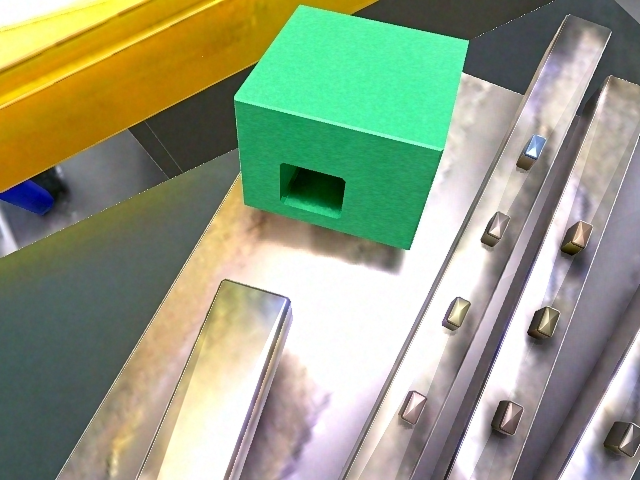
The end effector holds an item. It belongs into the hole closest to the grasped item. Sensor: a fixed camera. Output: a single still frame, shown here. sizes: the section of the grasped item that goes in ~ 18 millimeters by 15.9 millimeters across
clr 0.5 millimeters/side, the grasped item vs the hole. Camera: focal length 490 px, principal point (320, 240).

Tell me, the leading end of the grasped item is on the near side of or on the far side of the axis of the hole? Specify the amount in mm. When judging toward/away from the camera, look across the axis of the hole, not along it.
6 mm to the far side
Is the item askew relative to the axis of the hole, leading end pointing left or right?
left
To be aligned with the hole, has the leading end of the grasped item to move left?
no
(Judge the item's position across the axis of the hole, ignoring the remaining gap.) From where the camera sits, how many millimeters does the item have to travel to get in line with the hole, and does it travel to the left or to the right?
1 mm, to the right
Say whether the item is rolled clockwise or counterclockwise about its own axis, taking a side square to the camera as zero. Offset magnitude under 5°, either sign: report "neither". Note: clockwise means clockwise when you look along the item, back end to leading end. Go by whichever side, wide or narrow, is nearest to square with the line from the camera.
counterclockwise
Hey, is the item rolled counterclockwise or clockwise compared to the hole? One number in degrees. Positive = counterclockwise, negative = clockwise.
0
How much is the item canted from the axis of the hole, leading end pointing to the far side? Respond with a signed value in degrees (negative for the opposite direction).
-11
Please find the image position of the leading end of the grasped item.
(259, 297)
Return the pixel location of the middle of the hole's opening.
(311, 191)
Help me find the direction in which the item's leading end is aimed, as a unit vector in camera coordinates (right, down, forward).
[0.29, -0.85, 0.44]
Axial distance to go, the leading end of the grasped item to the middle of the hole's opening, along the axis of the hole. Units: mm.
35 mm
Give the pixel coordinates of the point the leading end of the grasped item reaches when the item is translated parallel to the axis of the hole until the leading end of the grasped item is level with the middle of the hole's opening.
(303, 202)
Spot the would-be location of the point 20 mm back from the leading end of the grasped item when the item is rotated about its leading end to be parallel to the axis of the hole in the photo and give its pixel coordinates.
(227, 368)
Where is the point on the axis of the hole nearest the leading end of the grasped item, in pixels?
(267, 288)
